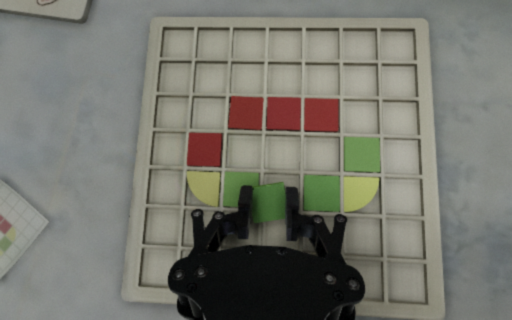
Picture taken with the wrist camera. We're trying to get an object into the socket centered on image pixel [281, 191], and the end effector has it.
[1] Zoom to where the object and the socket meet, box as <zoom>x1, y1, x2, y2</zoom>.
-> <zoom>200, 160, 300, 260</zoom>
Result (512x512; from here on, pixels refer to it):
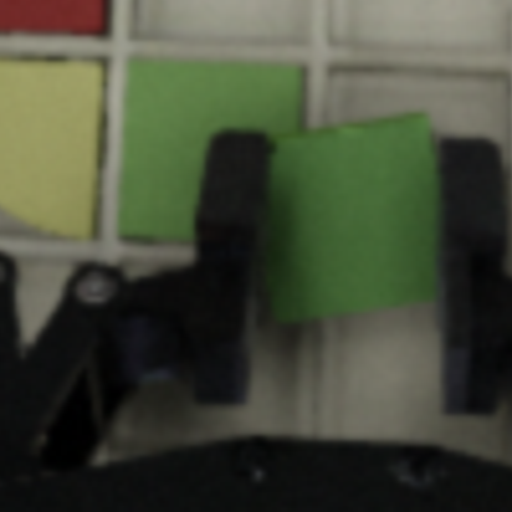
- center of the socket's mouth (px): (417, 162)
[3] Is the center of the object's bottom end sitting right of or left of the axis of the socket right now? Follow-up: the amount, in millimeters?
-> left, 9.4 mm
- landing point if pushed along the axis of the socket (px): (351, 213)
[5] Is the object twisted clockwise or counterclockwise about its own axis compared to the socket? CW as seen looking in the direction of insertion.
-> counterclockwise
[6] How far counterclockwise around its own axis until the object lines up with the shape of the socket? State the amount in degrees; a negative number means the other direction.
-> -12
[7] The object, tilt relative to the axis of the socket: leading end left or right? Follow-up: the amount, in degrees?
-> Hard to tell from this view: somewhere between 30 deg left and 16 deg right. I'd look again from closer, or from another side.
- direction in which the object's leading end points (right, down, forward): [0.07, -0.17, 0.98]
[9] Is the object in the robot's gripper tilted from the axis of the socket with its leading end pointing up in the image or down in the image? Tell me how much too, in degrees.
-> Hard to tell from this view: probably between 38 deg up and 7 deg down. I'd look again from closer, or from another side.
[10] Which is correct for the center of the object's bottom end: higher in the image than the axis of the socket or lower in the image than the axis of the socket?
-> lower
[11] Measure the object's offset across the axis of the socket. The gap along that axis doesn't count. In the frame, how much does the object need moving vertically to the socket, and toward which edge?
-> 7.3 mm, toward the top edge
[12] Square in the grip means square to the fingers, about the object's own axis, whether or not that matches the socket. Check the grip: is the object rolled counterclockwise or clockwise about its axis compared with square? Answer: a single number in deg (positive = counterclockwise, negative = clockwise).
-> 11
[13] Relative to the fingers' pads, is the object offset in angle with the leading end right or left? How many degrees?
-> Hard to tell from this view: probably between 22 deg left and 22 deg right. A closer look or another angle would help.
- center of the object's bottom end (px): (351, 214)
